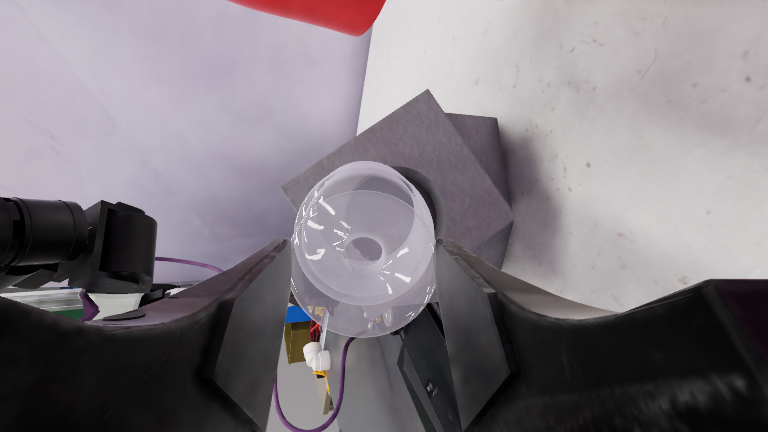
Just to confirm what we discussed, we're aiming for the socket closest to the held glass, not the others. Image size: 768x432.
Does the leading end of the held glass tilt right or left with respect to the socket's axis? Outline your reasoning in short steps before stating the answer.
Leading end at x=365, y=213
50 mm back along its center line: x=364, y=230
If it were straight, that would be at x=368, y=209
The difference has a component of 3.1 px left
At about 1.91 px/mm, that's 3.1 / 1.91 = 1.6 mm
Its tail end leans asin(1.6 / 50) = 2° that way, so its leading end points right
Final answer: Right

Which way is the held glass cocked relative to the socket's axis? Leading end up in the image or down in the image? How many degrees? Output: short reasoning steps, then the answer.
Leading end at x=365, y=213
50 mm back along its center line: x=364, y=230
If it were straight, that would be at x=368, y=209
The difference has a component of 21.5 px down in the image
At about 1.91 px/mm, that's 21.5 / 1.91 = 11.3 mm
Its tail end leans asin(11.3 / 50) = 13° that way, so its leading end points up in the image
Final answer: Up, 13°

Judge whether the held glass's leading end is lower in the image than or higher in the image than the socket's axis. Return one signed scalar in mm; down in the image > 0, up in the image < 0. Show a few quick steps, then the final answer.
Leading end at x=365, y=213, socket at x=395, y=216
Gap along the axis ≈ 27.0 mm
Pushed straight in, it lands at x=364, y=215
Its miss has a component of 1.0 px up in the image
Scale that way ≈ 1.39 px/mm
Offset = 1.0 / 1.39 = 0.7 mm
Final answer: -0.7
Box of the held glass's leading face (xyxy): [312, 160, 417, 264]
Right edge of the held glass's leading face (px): x=417, y=214
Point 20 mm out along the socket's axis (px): x=399, y=215
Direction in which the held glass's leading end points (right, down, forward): [-0.04, -0.18, 0.98]
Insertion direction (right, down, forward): [-0.07, 0.05, 1.00]
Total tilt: 13°
